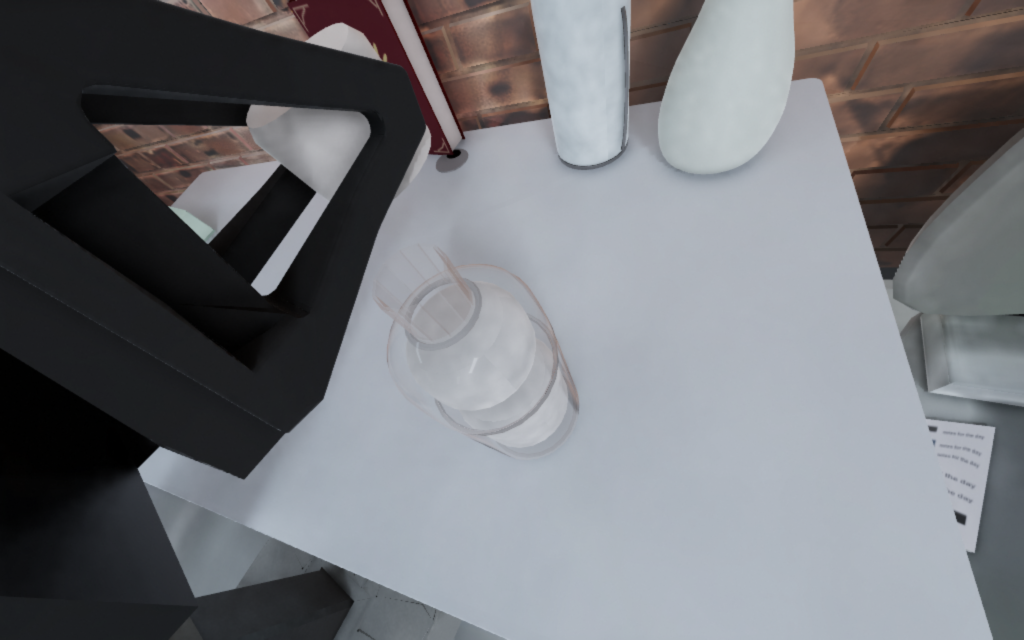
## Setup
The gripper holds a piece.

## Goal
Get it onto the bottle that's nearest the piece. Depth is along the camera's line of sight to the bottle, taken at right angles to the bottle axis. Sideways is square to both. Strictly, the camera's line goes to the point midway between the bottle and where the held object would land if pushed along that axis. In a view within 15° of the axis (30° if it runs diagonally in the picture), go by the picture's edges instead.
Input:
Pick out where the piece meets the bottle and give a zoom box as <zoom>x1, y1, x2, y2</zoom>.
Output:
<zoom>290, 10, 610, 330</zoom>
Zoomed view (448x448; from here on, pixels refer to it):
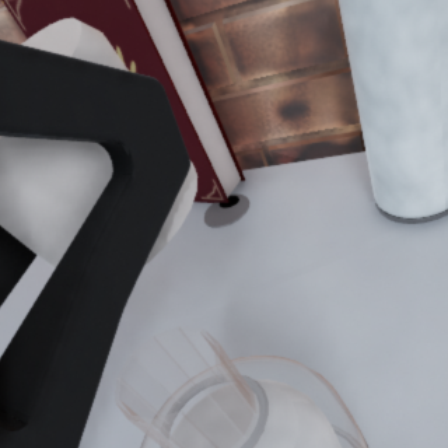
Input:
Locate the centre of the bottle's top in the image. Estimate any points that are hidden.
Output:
x=166, y=372
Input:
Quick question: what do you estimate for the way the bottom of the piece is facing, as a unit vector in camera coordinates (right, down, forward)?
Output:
[0.40, 0.37, 0.84]
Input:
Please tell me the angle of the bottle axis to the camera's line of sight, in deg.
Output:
50
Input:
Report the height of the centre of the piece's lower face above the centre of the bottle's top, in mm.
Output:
33
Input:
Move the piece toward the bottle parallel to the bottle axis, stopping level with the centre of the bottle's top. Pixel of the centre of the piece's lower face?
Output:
x=199, y=319
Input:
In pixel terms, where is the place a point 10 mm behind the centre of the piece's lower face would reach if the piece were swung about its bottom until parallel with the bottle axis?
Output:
x=99, y=178
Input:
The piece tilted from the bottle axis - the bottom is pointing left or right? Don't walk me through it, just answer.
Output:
right
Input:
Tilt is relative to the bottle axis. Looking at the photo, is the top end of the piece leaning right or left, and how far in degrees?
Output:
Left, 9°
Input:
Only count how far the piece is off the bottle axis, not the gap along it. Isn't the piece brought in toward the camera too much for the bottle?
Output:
No
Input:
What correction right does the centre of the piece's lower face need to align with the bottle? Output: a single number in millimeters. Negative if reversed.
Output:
-16
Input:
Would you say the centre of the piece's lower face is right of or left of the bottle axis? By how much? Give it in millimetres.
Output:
16 mm right
